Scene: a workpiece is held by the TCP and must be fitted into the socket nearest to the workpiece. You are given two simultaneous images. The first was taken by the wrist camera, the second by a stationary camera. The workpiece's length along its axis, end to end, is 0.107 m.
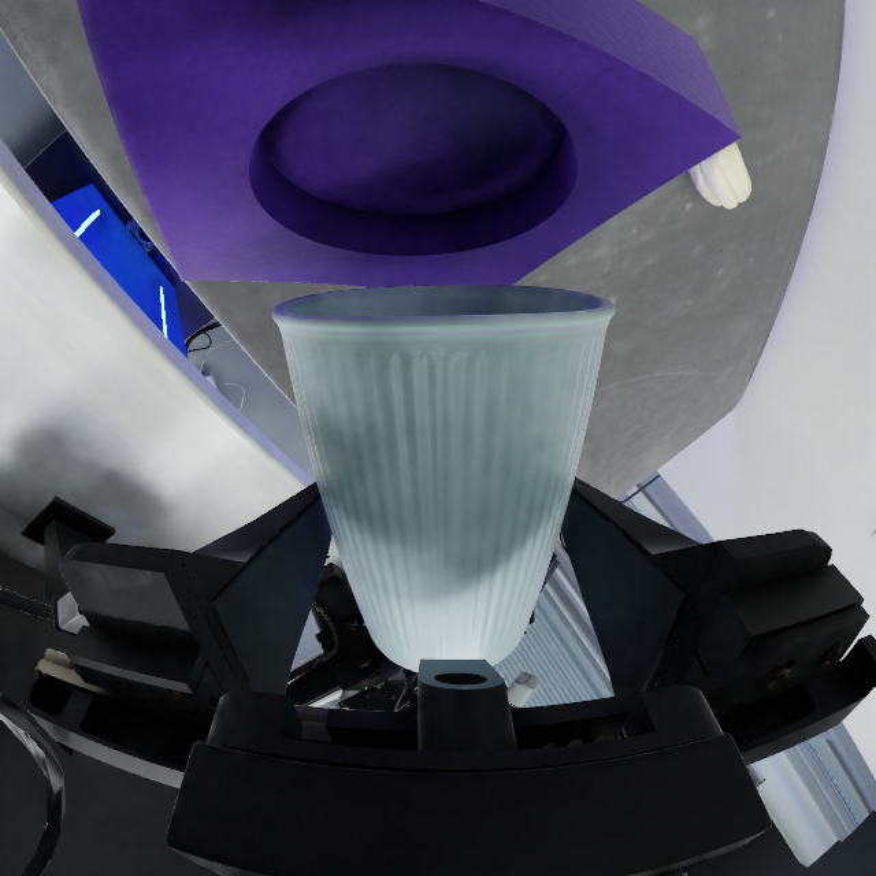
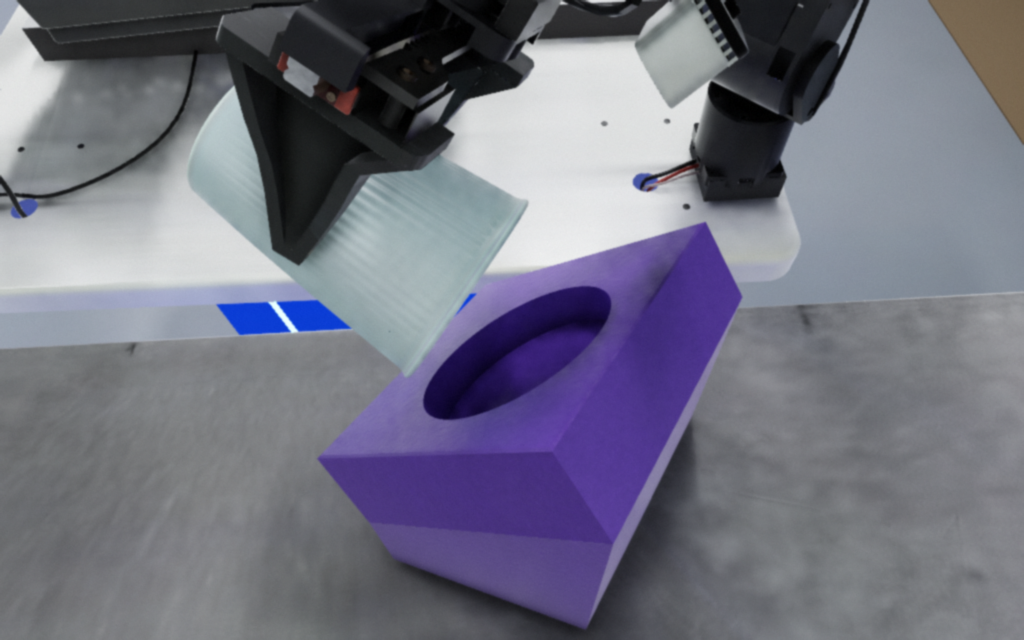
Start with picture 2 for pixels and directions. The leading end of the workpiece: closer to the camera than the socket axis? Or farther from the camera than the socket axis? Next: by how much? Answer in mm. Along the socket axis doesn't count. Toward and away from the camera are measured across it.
closer, 6.9 mm
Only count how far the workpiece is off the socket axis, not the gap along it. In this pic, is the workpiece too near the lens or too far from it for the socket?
Too near
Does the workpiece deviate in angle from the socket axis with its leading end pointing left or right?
right
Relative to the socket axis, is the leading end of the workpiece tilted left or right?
right
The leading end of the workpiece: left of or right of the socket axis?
left
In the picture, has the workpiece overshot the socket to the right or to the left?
It has overshot to the left.
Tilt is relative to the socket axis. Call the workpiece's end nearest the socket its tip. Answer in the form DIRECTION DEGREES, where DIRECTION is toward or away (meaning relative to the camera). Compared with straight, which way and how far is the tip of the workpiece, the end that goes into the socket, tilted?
toward 13
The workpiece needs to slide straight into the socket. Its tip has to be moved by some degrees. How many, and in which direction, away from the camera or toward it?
13 degrees, away from the camera.
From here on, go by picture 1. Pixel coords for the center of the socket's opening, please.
[411, 186]
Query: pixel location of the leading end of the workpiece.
[441, 292]
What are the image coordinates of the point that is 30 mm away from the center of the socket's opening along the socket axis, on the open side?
[411, 283]
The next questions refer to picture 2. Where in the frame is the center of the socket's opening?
[514, 347]
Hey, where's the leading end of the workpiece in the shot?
[469, 290]
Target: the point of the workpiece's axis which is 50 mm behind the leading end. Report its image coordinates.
[362, 216]
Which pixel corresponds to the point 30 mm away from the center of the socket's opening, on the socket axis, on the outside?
[477, 289]
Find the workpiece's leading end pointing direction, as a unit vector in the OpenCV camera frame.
[0.82, 0.57, 0.10]
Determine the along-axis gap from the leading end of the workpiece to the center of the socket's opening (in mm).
33.1 mm
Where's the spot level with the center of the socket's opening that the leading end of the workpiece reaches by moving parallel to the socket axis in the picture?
[512, 355]
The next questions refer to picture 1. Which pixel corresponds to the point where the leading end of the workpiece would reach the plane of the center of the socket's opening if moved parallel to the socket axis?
[438, 183]
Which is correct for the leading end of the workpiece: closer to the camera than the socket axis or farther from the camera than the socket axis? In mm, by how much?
closer, 1.1 mm
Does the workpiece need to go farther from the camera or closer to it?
Farther from the camera, by 1.1 mm.
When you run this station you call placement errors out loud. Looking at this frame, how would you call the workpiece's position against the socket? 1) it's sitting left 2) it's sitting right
2
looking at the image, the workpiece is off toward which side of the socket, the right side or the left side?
the right side
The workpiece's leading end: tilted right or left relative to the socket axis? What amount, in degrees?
left, 1°
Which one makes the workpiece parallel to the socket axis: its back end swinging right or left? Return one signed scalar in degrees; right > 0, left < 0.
-1
